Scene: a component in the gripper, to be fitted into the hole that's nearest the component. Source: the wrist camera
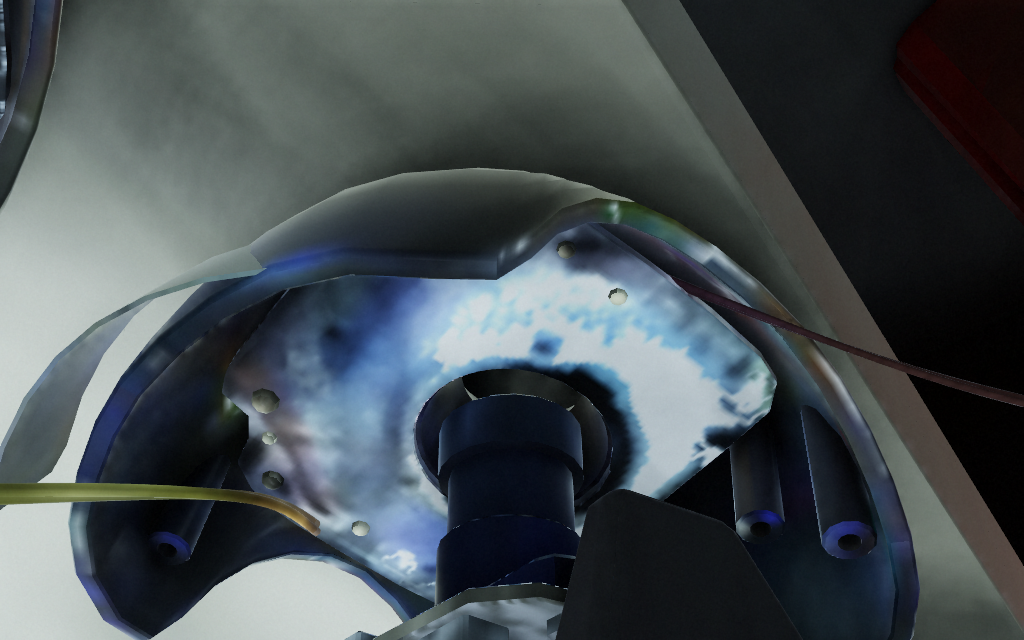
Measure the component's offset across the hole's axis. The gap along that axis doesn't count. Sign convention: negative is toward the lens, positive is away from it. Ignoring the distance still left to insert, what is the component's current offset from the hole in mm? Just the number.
-5.6
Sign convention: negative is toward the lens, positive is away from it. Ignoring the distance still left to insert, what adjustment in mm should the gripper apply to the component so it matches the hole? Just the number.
5.6
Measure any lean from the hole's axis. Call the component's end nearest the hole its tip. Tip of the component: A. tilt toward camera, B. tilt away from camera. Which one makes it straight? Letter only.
B
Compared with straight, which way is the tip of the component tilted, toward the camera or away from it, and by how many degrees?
Toward the camera, 15°
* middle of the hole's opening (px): (512, 448)
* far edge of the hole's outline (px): (501, 518)
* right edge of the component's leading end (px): (580, 434)
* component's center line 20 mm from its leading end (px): (511, 593)
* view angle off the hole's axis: 42°
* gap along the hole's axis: 3.3 mm
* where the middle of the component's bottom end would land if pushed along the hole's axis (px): (513, 412)
